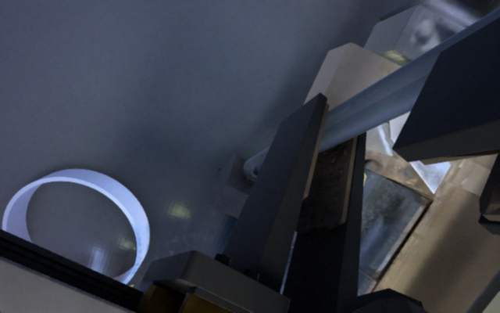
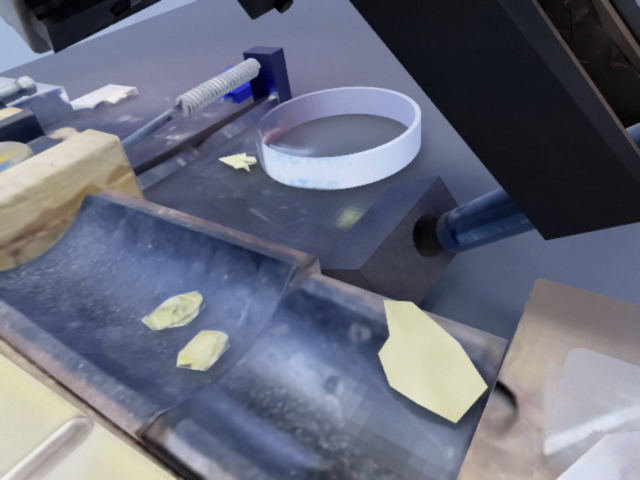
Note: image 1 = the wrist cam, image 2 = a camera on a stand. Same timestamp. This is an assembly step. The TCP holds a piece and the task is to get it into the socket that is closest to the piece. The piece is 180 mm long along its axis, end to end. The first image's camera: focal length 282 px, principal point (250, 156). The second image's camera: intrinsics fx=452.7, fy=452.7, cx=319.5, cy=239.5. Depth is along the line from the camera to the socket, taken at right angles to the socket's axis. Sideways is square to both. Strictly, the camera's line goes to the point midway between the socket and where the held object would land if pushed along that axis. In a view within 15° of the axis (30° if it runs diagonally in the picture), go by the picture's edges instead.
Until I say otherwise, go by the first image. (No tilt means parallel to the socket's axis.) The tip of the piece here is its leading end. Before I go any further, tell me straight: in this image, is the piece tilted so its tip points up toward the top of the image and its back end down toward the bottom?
Yes
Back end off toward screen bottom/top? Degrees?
Toward screen bottom, 8.7°
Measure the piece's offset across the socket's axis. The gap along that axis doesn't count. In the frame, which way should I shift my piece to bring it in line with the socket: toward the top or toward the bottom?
bottom
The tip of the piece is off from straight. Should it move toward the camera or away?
toward
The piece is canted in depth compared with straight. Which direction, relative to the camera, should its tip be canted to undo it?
Toward the camera
